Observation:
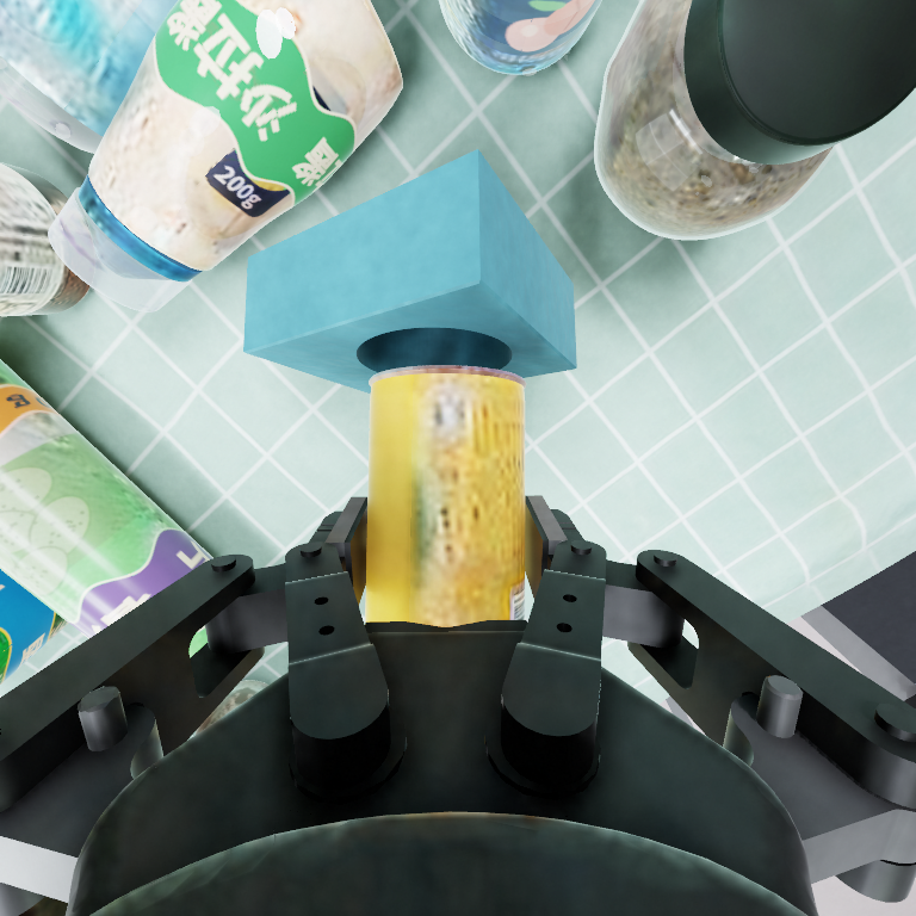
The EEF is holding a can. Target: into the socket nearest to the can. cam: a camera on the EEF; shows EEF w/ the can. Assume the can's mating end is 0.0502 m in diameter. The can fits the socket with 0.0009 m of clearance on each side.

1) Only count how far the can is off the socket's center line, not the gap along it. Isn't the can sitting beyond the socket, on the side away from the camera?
No
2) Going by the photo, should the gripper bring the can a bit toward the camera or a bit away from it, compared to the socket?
A bit away from the camera, 6.2 mm.
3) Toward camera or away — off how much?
6.2 mm toward the camera.
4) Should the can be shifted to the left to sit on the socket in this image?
Yes
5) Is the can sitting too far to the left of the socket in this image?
No
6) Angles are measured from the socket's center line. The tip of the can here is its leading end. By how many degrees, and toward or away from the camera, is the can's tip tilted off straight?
6 degrees, toward the camera.
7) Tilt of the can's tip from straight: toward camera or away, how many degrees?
Toward, 6°
